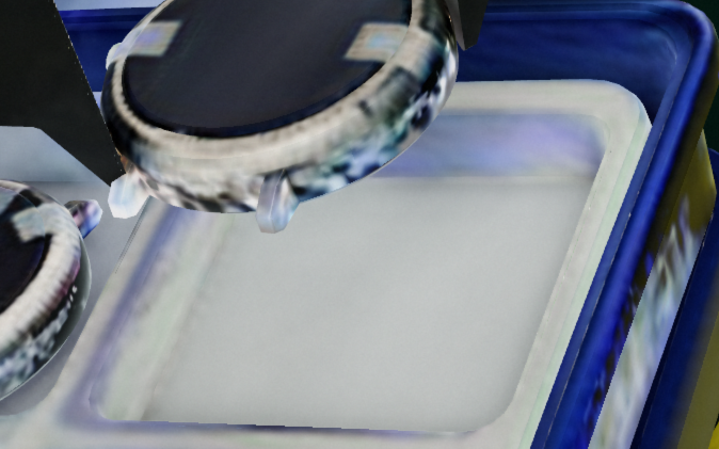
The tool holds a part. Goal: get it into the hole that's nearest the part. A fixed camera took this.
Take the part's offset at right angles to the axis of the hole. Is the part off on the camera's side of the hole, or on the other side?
the other side

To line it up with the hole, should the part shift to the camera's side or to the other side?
the camera's side

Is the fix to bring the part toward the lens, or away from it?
Toward the lens, 2.5 mm.
